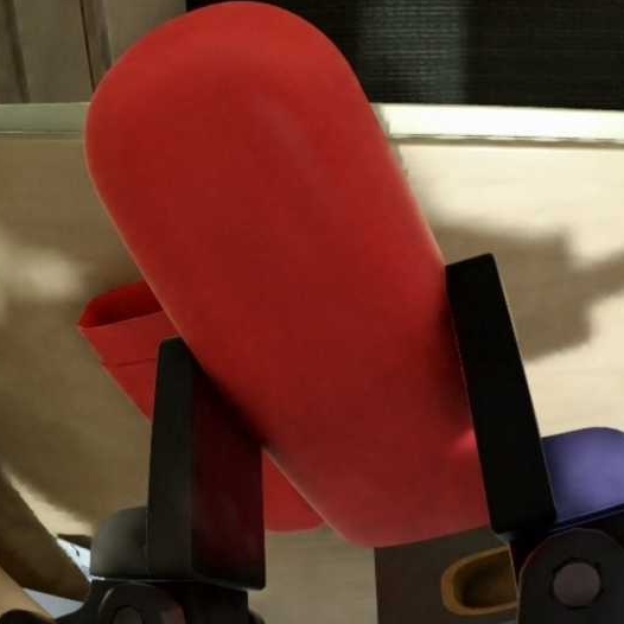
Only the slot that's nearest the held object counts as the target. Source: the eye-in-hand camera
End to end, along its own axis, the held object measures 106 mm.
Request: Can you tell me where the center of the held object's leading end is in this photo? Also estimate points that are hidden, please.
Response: [430, 498]
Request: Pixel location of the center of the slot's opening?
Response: [513, 574]
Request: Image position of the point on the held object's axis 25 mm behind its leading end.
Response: [394, 441]
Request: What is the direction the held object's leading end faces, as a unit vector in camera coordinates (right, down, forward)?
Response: [0.34, 0.81, 0.48]
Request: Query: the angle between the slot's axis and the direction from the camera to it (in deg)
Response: 22
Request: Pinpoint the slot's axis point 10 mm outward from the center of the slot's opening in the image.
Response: [508, 565]
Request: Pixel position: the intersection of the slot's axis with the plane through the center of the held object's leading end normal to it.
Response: [442, 435]
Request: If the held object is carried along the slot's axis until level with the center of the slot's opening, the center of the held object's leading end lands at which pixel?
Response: [507, 618]
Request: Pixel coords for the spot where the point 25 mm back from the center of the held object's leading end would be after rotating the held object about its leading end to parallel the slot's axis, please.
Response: [393, 437]
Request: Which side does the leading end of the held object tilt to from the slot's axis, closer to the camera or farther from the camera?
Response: Farther
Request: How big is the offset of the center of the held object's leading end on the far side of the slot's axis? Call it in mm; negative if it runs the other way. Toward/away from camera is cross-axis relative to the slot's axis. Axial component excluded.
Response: -14
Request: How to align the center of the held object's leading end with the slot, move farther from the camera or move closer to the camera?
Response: Farther
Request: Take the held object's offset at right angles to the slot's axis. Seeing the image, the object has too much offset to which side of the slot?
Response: The left
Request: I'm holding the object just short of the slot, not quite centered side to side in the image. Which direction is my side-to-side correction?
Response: Rightward.
